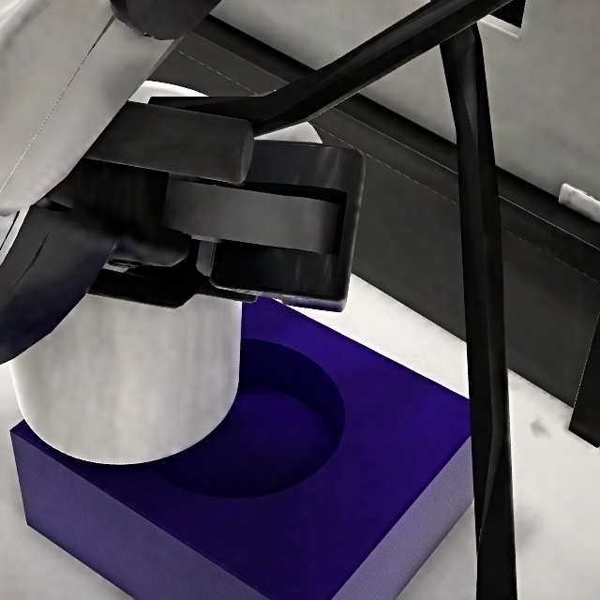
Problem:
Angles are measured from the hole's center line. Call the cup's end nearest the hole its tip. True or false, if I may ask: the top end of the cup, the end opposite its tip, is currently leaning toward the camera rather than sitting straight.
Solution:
False

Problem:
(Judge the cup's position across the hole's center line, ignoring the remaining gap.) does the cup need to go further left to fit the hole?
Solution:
no

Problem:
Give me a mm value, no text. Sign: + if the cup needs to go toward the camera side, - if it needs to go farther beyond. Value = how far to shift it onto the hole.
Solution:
-1.6

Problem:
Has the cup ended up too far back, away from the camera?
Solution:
No
